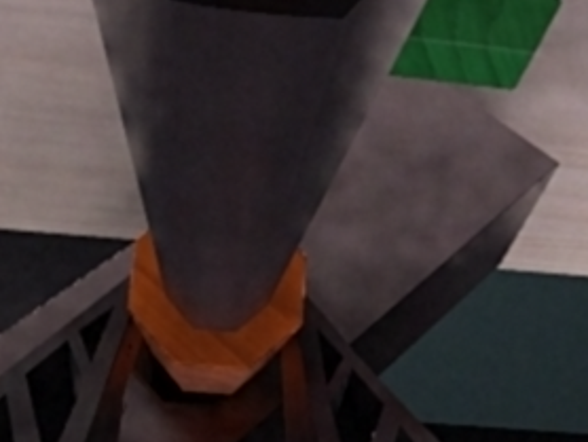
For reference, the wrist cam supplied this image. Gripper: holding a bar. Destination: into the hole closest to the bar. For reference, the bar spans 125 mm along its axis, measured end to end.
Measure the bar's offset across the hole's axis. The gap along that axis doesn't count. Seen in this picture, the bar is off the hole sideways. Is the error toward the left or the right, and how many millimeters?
Toward the right, 3.0 mm
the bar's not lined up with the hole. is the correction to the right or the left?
to the left
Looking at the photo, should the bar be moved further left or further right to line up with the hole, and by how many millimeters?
Further left, 3.0 mm
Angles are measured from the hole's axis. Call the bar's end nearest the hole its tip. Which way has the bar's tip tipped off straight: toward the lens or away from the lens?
Away from the lens, by 19°.
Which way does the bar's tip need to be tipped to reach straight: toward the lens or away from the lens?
Toward the lens, by 19°.
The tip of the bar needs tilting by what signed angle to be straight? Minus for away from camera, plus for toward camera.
+19°
